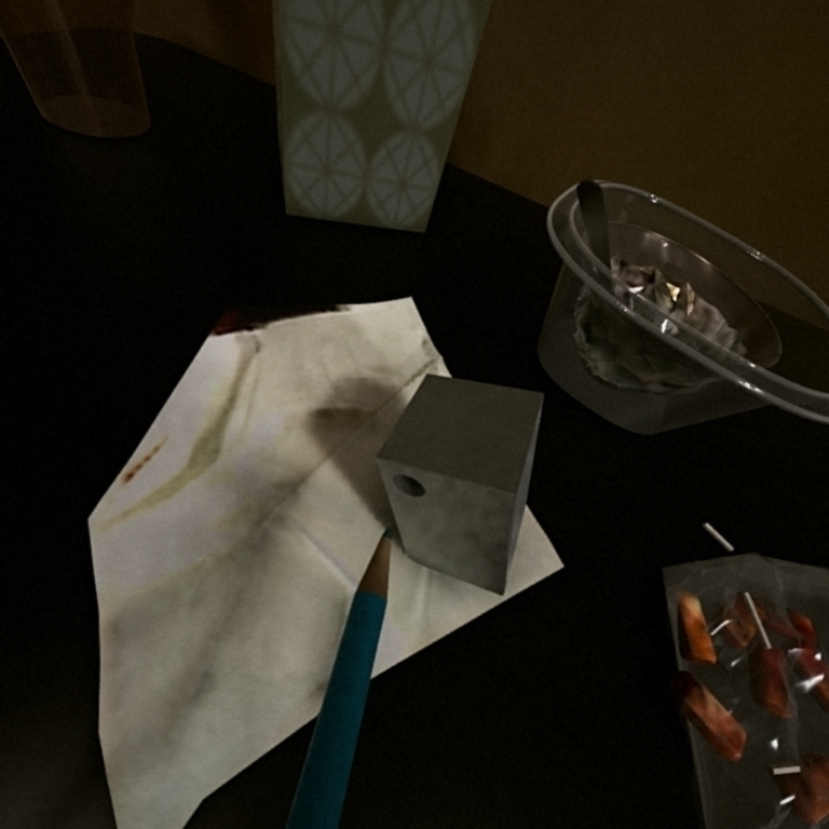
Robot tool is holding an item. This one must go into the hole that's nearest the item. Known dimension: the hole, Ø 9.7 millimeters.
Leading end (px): (391, 518)
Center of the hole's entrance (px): (408, 485)
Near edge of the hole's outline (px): (412, 477)
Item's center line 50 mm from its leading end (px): (317, 808)
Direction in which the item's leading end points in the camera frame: [0.17, -0.63, 0.76]
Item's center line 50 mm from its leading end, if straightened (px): (260, 777)
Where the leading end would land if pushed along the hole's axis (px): (409, 482)
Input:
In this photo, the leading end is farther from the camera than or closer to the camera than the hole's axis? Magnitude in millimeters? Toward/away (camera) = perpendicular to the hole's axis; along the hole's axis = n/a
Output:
Closer, 2 mm
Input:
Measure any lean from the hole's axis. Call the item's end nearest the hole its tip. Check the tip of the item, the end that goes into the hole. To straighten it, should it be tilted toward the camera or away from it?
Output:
Toward the camera
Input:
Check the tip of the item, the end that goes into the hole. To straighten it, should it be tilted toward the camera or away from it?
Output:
Toward the camera
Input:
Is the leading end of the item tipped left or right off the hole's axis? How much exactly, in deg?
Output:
Left, 11°
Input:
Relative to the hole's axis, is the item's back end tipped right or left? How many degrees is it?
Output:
Right, 11°
